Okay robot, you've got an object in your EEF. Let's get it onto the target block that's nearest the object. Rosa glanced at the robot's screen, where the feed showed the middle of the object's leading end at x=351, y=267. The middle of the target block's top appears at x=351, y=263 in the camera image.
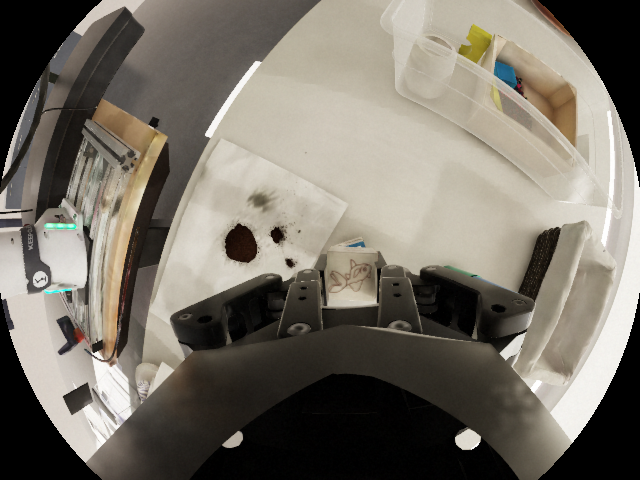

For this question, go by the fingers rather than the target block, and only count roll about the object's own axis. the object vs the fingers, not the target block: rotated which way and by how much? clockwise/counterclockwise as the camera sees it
clockwise, 6°
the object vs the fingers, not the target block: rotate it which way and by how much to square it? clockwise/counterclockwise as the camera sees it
counterclockwise, 6°
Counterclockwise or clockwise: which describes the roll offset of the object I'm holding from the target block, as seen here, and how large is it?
Clockwise, 20°.
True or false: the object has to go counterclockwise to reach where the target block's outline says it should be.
True.
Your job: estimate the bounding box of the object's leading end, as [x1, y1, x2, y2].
[329, 245, 373, 288]
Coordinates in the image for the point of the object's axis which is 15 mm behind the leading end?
x=351, y=271
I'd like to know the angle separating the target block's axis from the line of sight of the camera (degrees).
9 degrees
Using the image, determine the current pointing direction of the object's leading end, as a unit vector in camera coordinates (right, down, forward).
[0.13, -0.08, 0.99]
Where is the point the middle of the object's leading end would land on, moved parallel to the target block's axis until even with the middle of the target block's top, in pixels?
x=351, y=263
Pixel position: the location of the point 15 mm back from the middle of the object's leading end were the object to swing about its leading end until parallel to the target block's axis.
x=351, y=271
